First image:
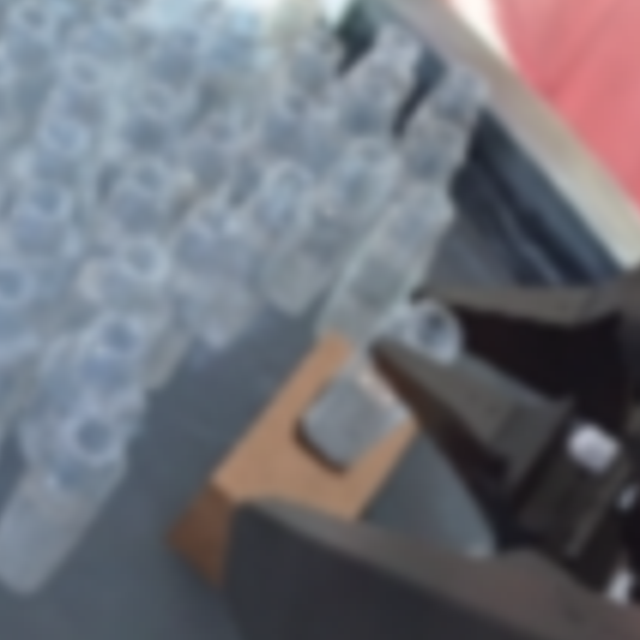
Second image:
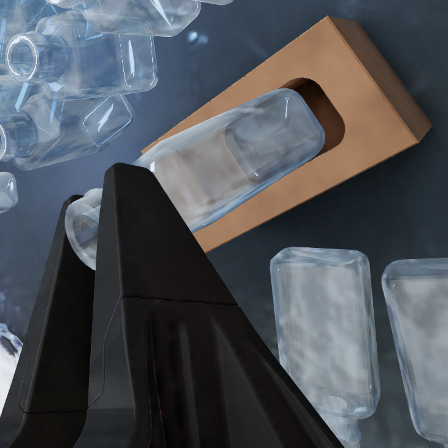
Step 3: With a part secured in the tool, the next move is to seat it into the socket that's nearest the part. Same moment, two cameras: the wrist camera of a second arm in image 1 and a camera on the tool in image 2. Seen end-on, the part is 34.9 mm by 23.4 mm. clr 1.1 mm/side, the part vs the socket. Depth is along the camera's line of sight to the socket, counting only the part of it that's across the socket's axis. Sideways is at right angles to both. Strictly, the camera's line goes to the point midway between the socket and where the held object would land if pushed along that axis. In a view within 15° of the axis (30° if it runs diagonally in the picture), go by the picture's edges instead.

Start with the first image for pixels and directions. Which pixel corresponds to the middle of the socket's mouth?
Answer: (339, 424)

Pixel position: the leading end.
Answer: (347, 414)

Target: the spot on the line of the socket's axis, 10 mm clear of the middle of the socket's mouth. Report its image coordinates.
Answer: (352, 410)

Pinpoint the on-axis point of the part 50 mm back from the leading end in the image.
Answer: (396, 367)

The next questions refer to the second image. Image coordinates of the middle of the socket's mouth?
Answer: (280, 133)

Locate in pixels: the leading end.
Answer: (272, 136)

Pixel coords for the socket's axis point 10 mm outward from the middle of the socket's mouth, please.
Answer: (271, 136)

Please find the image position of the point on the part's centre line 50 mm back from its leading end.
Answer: (174, 190)

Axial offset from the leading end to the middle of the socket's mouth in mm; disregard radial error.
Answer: 7 mm

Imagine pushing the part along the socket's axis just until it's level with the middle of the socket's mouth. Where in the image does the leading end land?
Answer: (279, 133)

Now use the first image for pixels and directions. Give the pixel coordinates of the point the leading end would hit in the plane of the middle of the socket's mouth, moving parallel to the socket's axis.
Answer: (339, 425)

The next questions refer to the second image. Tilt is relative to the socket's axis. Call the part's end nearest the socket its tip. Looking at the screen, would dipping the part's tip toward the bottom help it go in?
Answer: Yes

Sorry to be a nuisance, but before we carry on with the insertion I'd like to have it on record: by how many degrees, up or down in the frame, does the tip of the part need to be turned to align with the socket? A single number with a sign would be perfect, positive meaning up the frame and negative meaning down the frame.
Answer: -5°

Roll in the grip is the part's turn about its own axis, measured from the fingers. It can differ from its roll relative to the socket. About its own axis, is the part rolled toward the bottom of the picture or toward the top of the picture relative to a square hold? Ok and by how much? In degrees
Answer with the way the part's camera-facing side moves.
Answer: Up, 1°

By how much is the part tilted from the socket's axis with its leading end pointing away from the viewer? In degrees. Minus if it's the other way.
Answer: -15

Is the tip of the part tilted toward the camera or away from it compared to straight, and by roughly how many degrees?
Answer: Toward the camera, 15°

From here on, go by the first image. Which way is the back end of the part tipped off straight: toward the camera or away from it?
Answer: The back end is tipped toward the camera.

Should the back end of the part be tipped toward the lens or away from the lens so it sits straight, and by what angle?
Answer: Away from the lens, 16°
